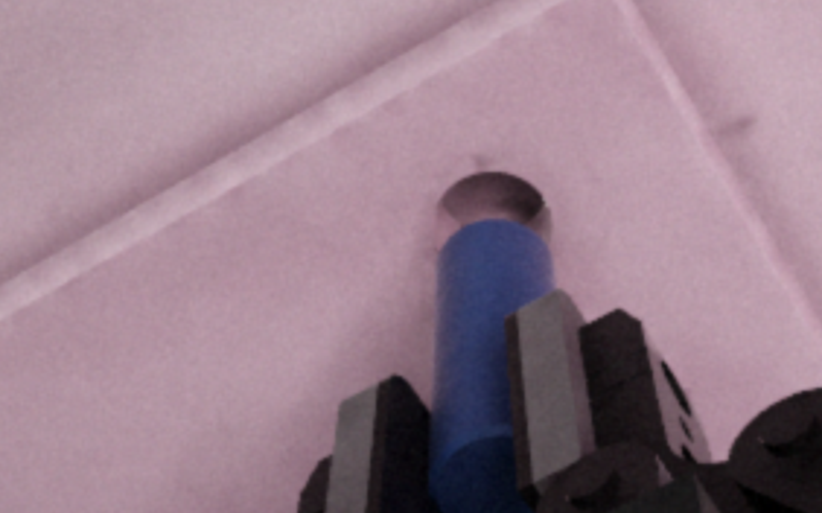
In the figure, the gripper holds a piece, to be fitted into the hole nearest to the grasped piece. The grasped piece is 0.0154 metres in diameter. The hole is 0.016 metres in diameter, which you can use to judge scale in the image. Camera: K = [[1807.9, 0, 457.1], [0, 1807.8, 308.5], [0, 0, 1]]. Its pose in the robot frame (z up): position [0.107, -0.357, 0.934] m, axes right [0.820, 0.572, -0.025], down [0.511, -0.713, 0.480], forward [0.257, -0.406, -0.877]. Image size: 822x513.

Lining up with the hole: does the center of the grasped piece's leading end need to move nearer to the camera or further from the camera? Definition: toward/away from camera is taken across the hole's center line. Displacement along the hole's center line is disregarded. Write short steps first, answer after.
Leading end at [494, 269], hole at [492, 226]
Gap along the axis ≈ 16.2 mm
Pushed straight in, it lands at [495, 214]
Its miss has a component of 12.1 px nearer to the camera
Scale that way ≈ 6.6 px/mm
Offset = 12.1 / 6.6 = 1.8 mm
So: Further
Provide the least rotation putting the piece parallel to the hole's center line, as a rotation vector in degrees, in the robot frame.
[0, -1, 0]
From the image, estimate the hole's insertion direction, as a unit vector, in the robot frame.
[0.00, 0.00, -1.00]
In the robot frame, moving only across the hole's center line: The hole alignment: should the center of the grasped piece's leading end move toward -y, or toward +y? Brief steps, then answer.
Move to the right ≈ -0.4 mm, along [0.82, 0.57, 0.00]
Move further from the camera ≈ 1.8 mm, along [0.57, -0.82, 0.00]
y: -0.4 × 0.57 + 1.8 × -0.82 = -1.7 mm
So: -y
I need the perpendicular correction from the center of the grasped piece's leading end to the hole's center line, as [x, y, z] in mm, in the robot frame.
[0.7, -1.7, 0.0]
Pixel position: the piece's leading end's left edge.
[434, 269]
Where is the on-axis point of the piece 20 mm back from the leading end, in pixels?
[497, 349]
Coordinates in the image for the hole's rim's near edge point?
[493, 172]
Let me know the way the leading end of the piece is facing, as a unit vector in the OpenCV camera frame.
[0.00, -0.49, 0.87]
